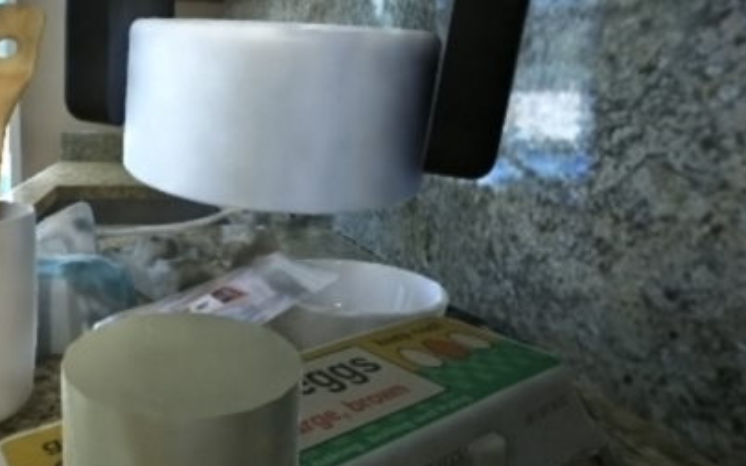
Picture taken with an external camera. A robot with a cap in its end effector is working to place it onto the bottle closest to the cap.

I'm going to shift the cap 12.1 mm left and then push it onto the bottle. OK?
No. Swing the cap's top 2° left and 10° away from the camera, pivoting on its bottom. Then make that move, and push it straight on.
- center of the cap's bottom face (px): (269, 164)
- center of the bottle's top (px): (181, 353)
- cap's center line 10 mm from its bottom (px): (275, 93)
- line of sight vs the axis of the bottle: 66°
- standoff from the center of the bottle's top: 28.7 mm
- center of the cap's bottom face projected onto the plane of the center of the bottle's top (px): (262, 356)
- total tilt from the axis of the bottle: 10°
